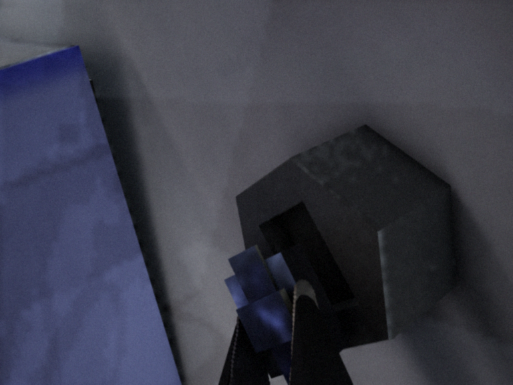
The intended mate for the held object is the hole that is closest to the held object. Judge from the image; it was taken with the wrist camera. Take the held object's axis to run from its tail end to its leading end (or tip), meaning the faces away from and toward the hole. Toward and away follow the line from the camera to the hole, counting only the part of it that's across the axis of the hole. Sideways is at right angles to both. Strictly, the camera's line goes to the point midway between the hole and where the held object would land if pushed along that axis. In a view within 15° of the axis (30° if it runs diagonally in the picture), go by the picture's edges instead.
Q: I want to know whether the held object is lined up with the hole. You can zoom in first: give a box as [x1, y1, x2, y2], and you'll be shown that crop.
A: [150, 65, 470, 385]
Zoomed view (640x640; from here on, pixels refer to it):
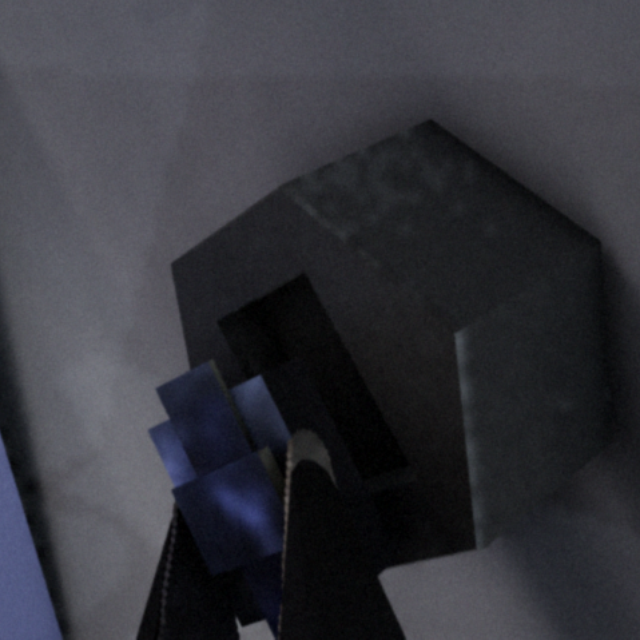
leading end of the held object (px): (289, 479)
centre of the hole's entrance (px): (310, 395)
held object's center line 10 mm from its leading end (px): (245, 508)
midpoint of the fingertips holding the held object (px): (248, 457)
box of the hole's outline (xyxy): [216, 270, 417, 509]
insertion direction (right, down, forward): [0.73, -0.34, 0.60]
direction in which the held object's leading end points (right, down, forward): [0.56, -0.18, 0.81]

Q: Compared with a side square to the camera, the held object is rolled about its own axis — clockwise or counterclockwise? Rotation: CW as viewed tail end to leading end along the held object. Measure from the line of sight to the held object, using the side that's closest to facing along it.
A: clockwise

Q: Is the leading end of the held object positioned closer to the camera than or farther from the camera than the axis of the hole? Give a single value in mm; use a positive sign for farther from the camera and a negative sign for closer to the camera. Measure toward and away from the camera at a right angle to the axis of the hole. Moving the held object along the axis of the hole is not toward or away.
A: 7.1

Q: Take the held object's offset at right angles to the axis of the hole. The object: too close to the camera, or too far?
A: Too far

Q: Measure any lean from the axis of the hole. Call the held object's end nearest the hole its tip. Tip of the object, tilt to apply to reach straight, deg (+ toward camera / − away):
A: 18°
